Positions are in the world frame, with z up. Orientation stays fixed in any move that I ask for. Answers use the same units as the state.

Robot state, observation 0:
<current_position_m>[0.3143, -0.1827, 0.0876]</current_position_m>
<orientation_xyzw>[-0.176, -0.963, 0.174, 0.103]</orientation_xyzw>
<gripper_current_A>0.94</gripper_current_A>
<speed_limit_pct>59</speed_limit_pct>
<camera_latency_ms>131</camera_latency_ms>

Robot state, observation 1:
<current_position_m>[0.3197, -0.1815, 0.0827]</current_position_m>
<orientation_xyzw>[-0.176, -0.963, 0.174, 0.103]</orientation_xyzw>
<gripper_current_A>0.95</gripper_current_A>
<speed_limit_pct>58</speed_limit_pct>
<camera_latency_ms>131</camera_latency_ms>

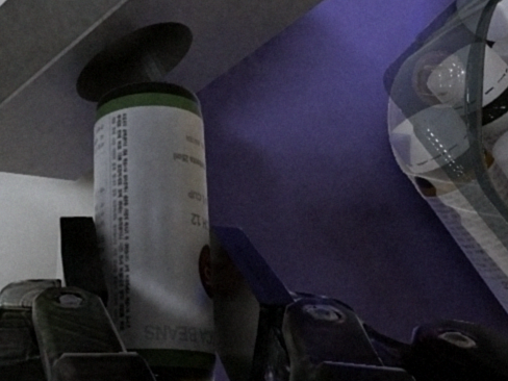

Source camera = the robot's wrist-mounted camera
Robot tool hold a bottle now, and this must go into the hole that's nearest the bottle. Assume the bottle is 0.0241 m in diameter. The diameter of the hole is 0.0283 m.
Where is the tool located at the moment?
[0.3197, -0.1815, 0.0827]
